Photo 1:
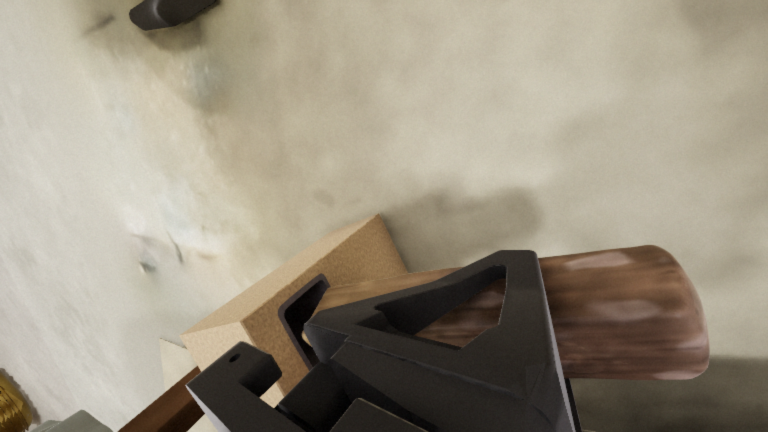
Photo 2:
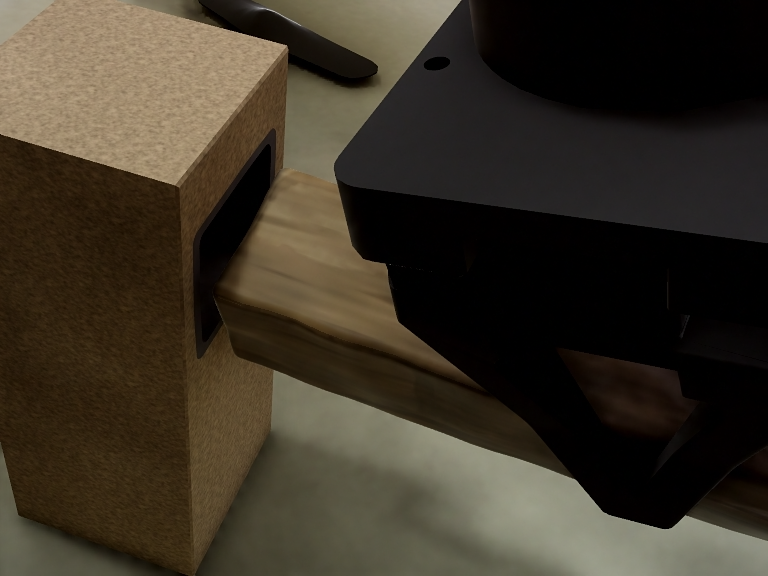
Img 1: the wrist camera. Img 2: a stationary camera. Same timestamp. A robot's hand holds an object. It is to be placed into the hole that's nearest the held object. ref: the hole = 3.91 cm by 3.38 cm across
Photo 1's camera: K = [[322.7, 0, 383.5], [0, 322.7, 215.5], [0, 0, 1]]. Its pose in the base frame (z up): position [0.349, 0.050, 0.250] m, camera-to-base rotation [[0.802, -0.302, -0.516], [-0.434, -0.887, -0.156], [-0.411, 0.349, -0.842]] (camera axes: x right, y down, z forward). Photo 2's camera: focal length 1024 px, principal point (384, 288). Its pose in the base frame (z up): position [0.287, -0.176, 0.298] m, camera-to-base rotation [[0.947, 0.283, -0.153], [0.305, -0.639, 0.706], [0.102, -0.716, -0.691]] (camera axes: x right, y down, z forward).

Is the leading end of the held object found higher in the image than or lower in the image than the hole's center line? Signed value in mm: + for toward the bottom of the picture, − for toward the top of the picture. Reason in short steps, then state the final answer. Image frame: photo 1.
Leading end at (332, 330), hole at (320, 325)
Gap along the axis ≈ 6.3 mm
Pushed straight in, it lands at (324, 332)
Its miss has a component of 7.6 px toward the bottom of the picture
Scale that way ≈ 1.98 px/mm
Offset = 7.6 / 1.98 = 3.8 mm
Answer: +3.8

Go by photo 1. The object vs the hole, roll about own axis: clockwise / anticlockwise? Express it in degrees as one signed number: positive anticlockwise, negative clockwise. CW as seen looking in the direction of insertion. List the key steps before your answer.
Across its leading end, its midline runs from (320, 357) to (344, 307)
Matched to the hole, that would run from (315, 351) to (348, 313)
So it's rolled about 18° anticlockwise
Answer: +18

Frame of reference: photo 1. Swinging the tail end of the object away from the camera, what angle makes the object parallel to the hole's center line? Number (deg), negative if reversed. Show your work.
If it were straight, the object would be seen about 46° from end-on
It's seen about 47° from end-on
Its tail end leans 47 - 46 = 1° further from the camera, so its leading end points nearer to the camera
Answer: -1

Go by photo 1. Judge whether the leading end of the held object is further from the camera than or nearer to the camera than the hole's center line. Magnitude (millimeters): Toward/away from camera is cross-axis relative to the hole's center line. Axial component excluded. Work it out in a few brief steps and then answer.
Photo 1: leading end at (332, 330), hole at (320, 325)
Photo 2: leading end at (254, 261), hole at (236, 242)
Let g be the gap along the axis, d the offset away from photo 1's camera, and s the offset downward in photo 1
s ≈ 3.9 mm
In photo 1 it looks 5.9 mm out along the axis: 0.69 g + 0.72 d - 0.01 s = 5.9
In photo 2 it looks 3.0 mm across the axis (down is positive): 0.97 d + 0.23 s = 3.0
Solving: g = 6.3 mm, d = 2.2 mm
Answer: 2.2 mm further

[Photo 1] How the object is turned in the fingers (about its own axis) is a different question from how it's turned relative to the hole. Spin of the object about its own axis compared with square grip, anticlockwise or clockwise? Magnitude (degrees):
13° anticlockwise

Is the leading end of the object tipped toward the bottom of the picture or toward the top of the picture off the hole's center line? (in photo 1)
up

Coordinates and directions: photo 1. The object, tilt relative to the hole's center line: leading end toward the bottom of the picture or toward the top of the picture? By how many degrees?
4° up
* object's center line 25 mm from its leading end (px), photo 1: (371, 328)
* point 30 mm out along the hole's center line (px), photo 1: (364, 317)
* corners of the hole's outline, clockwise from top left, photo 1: (281, 312), (322, 277), (352, 335), (319, 379)
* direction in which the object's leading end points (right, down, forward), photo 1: [-0.82, 0.23, 0.52]
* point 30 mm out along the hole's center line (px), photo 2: (360, 279)
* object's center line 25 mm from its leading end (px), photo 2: (356, 296)
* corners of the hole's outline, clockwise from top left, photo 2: (271, 137), (267, 246), (201, 349), (198, 237)
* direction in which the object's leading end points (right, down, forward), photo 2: [-0.93, -0.31, 0.21]
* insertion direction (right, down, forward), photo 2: [-0.95, -0.28, 0.15]
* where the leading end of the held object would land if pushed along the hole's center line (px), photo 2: (228, 253)

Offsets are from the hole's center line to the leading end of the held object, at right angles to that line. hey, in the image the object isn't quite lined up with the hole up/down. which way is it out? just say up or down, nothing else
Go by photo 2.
down

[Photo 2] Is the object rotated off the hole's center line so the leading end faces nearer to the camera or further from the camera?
further

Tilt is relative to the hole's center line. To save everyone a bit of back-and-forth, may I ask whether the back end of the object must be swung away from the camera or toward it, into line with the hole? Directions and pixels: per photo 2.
Away
